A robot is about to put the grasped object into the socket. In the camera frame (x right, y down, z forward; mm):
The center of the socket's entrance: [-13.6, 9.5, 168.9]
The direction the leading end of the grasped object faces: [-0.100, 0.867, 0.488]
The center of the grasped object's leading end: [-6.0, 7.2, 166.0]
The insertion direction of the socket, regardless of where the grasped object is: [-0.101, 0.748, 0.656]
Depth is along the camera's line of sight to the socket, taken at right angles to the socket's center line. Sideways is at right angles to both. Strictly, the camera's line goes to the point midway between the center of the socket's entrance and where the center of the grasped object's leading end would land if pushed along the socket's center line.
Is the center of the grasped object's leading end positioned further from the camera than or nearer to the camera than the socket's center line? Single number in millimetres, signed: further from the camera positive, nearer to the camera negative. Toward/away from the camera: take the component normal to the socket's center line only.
-0.5
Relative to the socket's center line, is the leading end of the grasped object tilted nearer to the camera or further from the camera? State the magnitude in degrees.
nearer, 11.9°
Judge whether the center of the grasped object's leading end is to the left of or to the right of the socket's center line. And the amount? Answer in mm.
right, 7.3 mm
